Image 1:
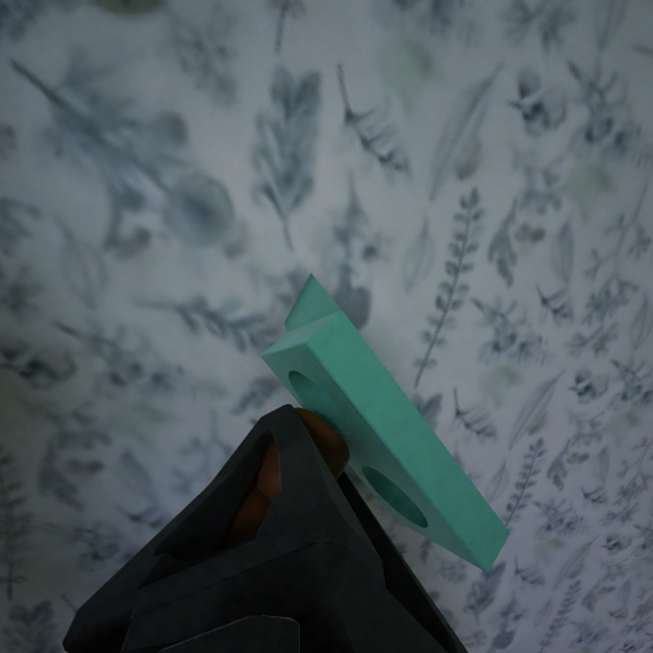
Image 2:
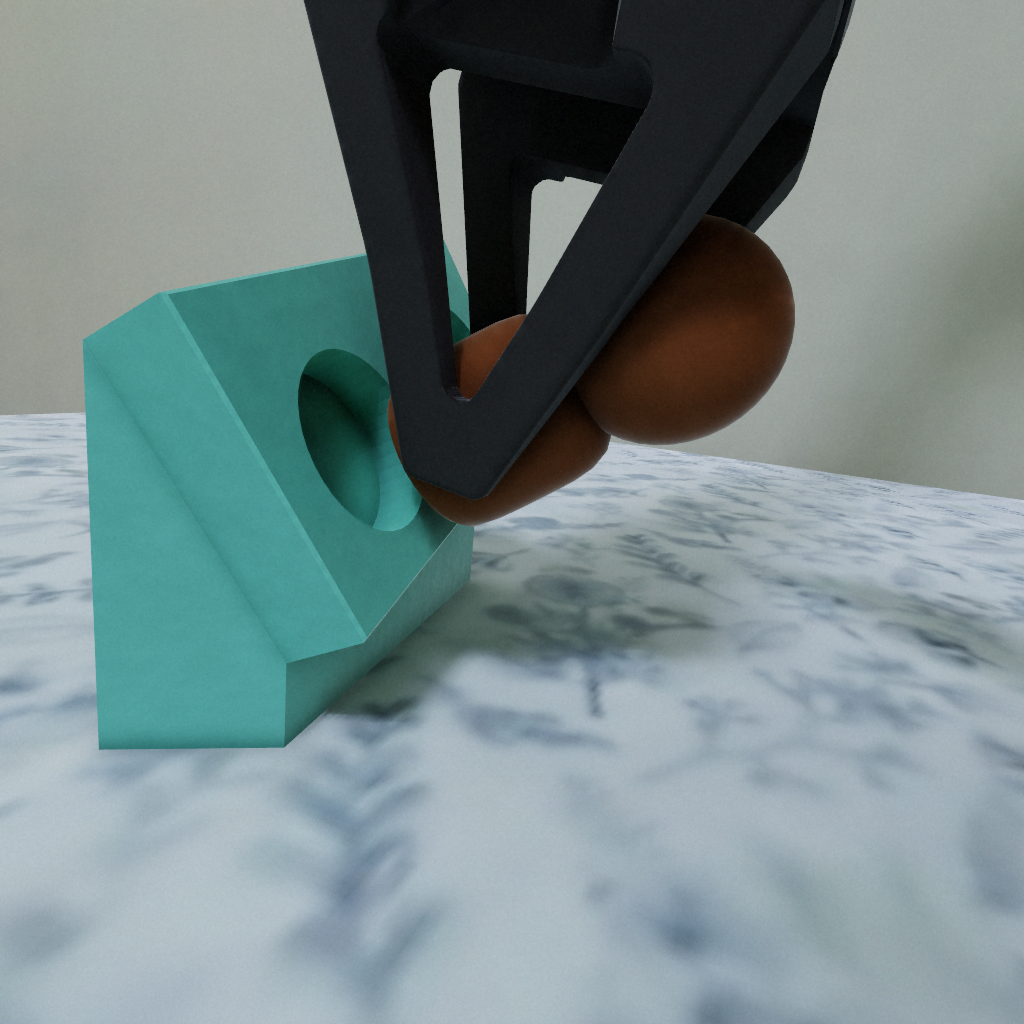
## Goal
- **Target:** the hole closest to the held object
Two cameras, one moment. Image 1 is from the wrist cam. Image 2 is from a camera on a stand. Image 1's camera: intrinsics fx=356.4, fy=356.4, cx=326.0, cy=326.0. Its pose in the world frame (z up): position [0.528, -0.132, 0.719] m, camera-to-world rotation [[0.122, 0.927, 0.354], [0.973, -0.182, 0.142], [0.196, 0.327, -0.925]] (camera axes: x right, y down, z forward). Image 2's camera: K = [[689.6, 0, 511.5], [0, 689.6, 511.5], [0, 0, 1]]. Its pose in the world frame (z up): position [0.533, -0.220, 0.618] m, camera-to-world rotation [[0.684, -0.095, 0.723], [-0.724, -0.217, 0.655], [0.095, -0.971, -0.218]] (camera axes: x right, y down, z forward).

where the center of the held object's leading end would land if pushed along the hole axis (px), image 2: (418, 460)
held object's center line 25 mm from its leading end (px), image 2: (550, 395)
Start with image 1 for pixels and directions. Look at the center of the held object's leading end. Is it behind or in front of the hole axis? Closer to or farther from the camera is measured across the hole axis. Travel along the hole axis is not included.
behind
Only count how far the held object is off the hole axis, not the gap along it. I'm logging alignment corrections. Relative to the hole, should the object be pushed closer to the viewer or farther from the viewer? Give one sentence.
It should be pushed closer to the viewer.
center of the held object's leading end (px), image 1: (321, 431)
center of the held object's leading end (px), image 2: (435, 454)
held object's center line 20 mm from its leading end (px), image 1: (289, 472)
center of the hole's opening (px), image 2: (367, 439)
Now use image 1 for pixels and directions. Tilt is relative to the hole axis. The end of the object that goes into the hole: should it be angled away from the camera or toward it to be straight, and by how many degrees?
Toward the camera, 3.2°
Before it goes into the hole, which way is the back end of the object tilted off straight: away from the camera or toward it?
The back end is tilted 3.2° toward the camera.
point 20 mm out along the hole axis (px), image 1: (279, 441)
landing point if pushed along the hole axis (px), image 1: (327, 424)
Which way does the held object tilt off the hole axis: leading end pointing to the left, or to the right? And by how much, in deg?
5.3 degrees left
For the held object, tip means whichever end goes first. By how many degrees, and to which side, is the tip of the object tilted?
5.3° to the left
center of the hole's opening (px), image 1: (318, 403)
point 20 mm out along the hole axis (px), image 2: (465, 398)
